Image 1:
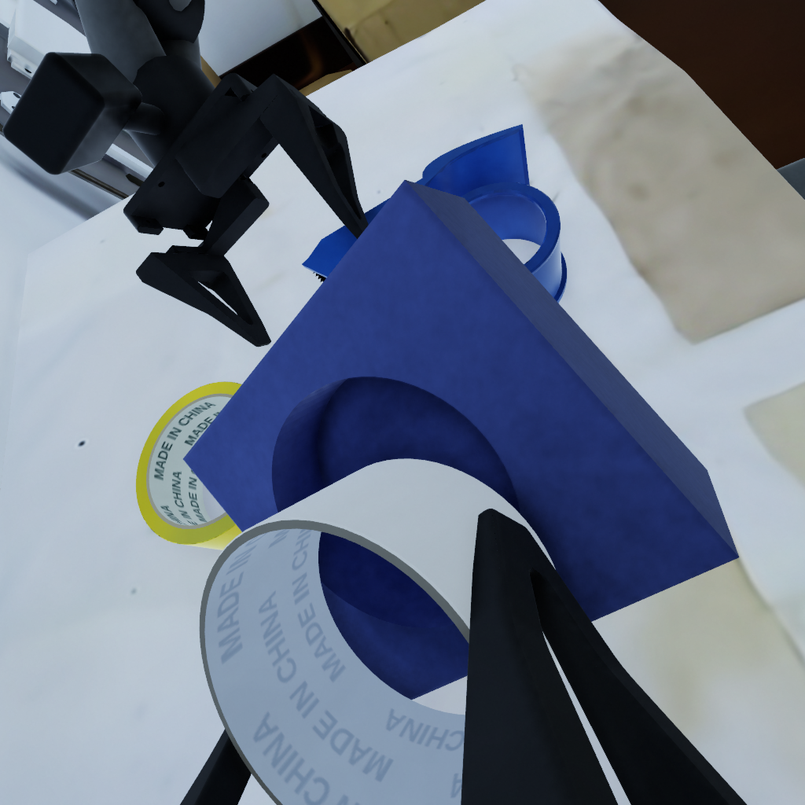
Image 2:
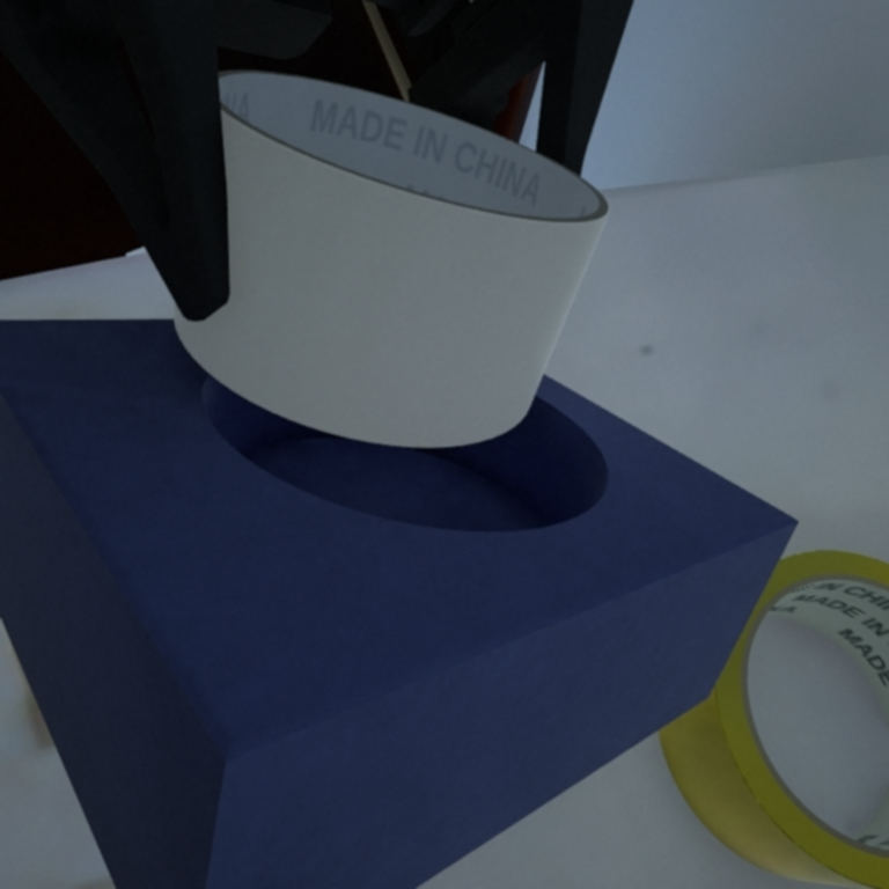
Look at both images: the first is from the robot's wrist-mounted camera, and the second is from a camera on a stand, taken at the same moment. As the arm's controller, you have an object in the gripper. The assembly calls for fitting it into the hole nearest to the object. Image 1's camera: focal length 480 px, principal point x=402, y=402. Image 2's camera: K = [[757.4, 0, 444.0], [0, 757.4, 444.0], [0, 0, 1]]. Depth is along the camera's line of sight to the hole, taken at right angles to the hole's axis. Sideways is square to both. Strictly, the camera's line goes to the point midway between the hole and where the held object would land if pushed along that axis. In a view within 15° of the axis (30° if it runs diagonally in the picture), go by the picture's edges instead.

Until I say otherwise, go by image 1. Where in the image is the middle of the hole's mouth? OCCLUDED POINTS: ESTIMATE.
x=383, y=509

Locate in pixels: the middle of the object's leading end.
x=423, y=592

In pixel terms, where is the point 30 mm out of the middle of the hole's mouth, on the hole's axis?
x=329, y=567

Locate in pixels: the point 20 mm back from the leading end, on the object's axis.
x=390, y=632

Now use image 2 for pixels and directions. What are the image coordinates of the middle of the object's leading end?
x=362, y=342

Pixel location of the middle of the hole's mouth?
x=412, y=416

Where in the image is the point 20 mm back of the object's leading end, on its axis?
x=384, y=260

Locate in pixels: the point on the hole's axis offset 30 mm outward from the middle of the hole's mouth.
x=447, y=274

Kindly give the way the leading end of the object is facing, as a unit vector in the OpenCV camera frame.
[-0.28, 0.81, 0.52]

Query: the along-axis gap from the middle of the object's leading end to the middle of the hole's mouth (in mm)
6 mm

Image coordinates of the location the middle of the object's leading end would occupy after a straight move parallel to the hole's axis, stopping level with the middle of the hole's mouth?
x=357, y=366

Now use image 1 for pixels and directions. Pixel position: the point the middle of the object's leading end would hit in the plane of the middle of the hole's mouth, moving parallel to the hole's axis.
x=430, y=580

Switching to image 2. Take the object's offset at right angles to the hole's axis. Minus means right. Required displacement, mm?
-14 mm

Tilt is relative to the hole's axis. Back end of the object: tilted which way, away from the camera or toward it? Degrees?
Toward the camera, 6.7°

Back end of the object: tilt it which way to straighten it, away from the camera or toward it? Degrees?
Away from the camera, 6.7°

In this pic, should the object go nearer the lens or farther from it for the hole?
Nearer

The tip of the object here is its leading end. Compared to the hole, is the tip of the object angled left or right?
Left.

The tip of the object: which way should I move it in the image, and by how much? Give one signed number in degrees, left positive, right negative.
-3.2°
